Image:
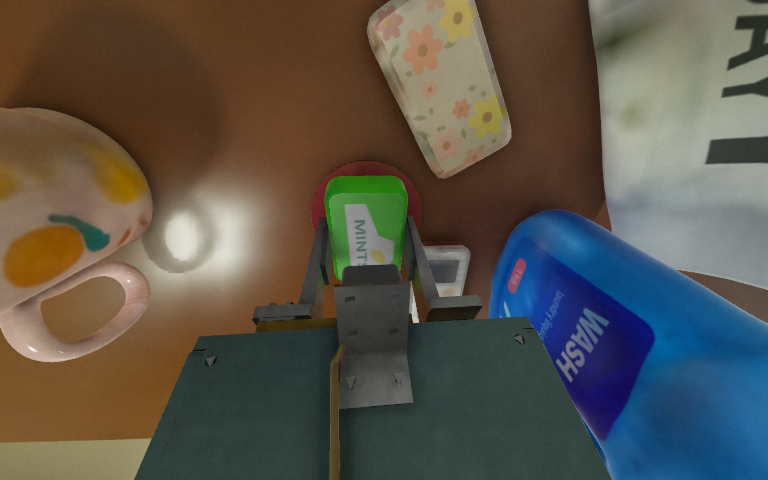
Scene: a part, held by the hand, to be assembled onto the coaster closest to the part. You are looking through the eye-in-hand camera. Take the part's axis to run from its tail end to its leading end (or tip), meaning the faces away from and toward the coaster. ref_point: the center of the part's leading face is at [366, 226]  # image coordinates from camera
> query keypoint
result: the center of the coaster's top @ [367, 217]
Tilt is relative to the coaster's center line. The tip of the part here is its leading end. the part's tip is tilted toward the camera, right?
yes
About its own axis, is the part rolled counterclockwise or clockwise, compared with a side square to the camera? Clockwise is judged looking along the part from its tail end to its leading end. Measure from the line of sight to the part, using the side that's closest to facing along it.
Clockwise
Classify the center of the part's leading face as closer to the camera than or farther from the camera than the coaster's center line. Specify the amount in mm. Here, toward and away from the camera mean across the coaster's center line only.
0.3 mm closer
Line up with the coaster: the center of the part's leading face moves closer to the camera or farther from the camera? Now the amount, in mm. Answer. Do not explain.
0.3 mm farther
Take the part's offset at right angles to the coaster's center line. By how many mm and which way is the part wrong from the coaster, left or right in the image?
1.3 mm left
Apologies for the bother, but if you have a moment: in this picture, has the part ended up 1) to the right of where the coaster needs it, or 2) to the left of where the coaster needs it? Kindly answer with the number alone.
2
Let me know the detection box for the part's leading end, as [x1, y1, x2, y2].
[326, 174, 404, 265]
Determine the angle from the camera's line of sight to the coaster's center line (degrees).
22
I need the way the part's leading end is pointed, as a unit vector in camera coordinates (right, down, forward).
[-0.09, -0.64, 0.77]
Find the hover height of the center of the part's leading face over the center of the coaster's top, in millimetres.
17.8
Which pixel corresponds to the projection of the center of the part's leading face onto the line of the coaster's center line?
[368, 226]
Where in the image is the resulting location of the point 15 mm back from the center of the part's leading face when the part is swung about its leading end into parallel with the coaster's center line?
[367, 234]
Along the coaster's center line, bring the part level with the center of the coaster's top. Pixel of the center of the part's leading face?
[365, 217]
